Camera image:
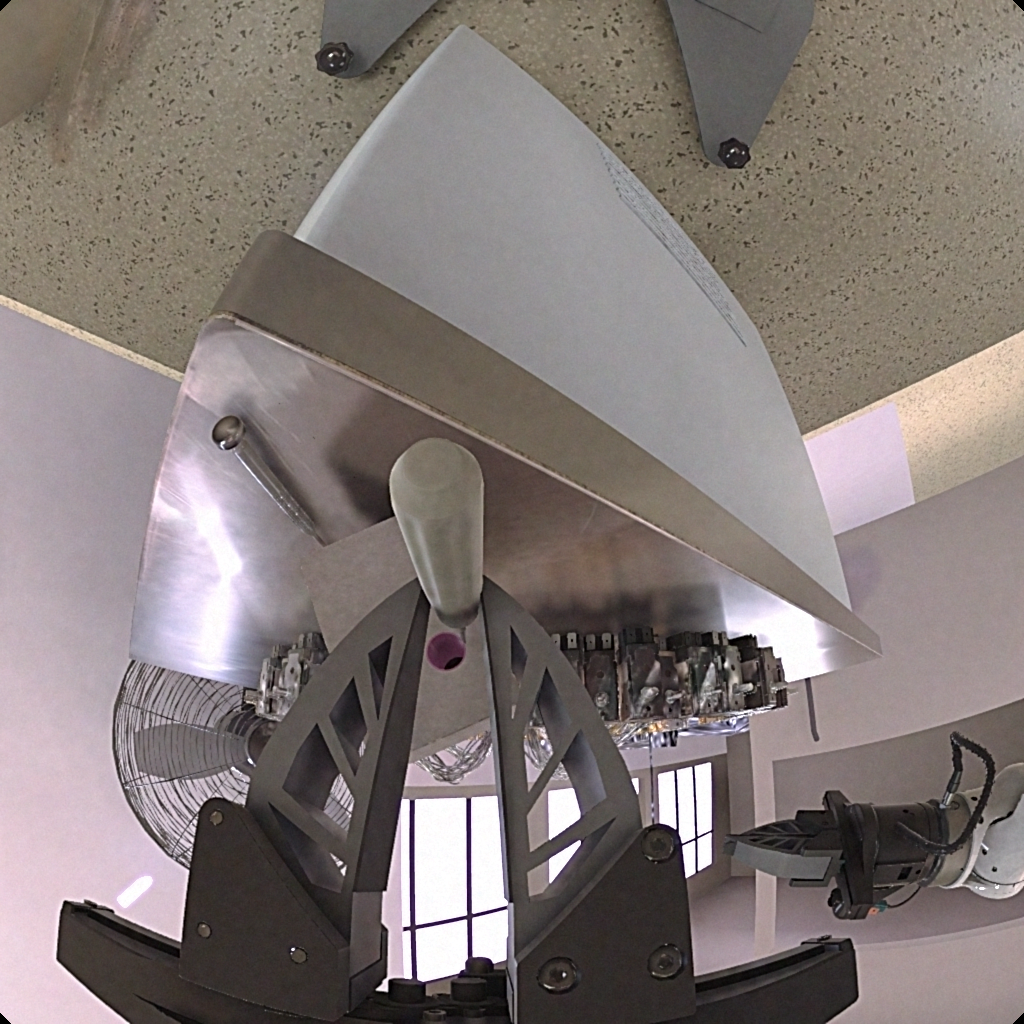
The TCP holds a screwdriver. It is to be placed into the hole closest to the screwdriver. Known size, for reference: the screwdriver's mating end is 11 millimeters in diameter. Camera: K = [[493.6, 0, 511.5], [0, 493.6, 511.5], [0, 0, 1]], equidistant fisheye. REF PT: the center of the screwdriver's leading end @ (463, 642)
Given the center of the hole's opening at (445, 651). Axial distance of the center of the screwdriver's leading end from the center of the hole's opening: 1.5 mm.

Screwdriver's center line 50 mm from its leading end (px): (454, 589)
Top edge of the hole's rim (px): (446, 633)
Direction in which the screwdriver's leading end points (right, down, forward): [-0.05, 0.48, 0.88]
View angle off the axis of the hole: 13.8°
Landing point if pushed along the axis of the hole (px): (464, 643)
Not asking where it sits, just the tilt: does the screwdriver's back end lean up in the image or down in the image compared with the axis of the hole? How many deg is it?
Up, 0.8°
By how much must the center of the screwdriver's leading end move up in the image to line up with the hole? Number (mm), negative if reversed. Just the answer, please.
-2.8
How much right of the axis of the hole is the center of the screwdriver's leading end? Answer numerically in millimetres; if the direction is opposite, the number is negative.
5.8
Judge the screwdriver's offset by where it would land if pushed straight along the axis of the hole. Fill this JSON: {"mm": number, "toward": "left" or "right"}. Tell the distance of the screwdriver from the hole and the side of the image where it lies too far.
{"mm": 5.8, "toward": "right"}
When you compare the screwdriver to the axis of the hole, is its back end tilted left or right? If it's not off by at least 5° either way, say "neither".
neither
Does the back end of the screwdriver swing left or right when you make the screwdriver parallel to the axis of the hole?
Left
